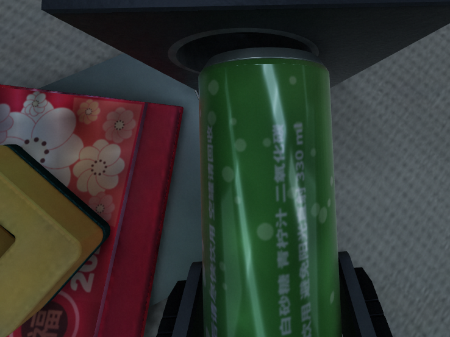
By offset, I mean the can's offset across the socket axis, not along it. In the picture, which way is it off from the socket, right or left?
right
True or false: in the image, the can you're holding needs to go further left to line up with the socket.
True
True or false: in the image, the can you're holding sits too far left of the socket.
False
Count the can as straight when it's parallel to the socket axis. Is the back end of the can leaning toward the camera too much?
No
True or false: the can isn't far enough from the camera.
True
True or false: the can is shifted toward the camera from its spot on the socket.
True
